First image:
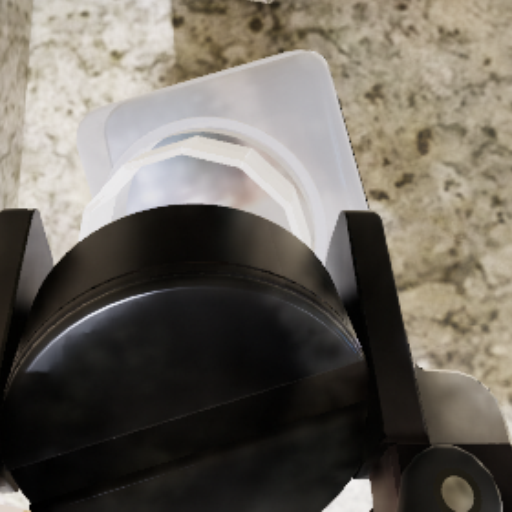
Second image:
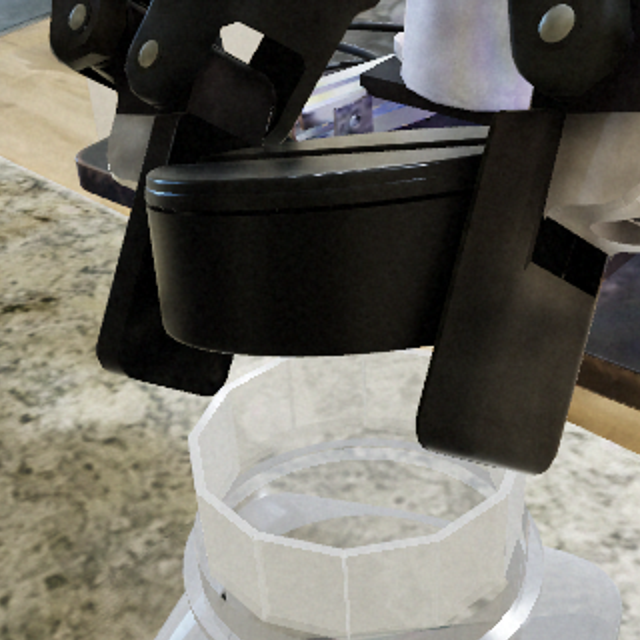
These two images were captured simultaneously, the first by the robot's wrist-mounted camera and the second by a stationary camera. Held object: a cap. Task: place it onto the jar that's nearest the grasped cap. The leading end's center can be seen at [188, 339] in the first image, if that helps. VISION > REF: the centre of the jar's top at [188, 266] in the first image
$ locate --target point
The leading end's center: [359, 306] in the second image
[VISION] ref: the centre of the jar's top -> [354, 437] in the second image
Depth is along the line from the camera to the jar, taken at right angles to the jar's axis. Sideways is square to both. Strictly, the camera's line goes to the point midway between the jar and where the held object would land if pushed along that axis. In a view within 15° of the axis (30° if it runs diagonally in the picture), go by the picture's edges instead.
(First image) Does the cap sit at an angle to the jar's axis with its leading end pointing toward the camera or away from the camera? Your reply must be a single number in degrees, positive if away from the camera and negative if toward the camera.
-7
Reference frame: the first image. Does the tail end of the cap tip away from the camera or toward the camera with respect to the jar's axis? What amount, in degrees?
7° away
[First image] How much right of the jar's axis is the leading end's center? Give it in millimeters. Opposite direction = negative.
6.4
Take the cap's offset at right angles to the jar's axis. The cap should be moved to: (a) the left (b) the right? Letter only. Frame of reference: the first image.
a
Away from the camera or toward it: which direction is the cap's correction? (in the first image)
Toward the camera.
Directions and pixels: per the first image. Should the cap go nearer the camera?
Yes
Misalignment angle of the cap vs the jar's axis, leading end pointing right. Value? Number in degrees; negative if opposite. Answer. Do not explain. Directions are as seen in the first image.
-19
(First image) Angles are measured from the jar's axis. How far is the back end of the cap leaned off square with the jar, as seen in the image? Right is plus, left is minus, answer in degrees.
19°
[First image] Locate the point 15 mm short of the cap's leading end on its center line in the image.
[191, 409]
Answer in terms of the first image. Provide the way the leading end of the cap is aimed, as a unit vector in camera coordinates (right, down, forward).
[-0.11, -0.35, 0.93]
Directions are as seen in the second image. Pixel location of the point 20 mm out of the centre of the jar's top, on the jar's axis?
[348, 315]
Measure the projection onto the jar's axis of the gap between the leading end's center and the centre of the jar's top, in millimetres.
16.4
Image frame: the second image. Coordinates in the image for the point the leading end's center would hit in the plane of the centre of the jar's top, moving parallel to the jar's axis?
[363, 403]
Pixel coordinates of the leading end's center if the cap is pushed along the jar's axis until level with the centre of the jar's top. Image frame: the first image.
[206, 301]
